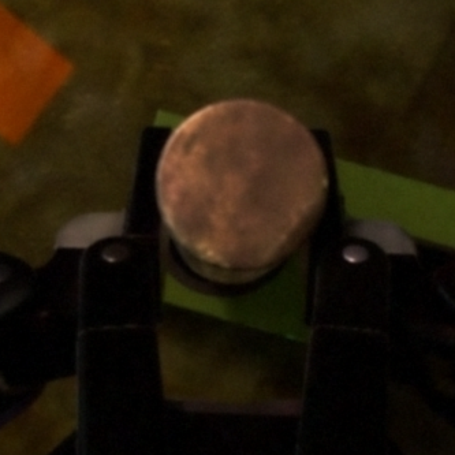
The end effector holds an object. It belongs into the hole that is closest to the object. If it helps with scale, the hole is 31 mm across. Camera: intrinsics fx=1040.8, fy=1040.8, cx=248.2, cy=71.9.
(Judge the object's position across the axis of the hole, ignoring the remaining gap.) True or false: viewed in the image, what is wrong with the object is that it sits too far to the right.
True

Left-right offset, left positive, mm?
-2.0 mm

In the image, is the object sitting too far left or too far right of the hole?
Right
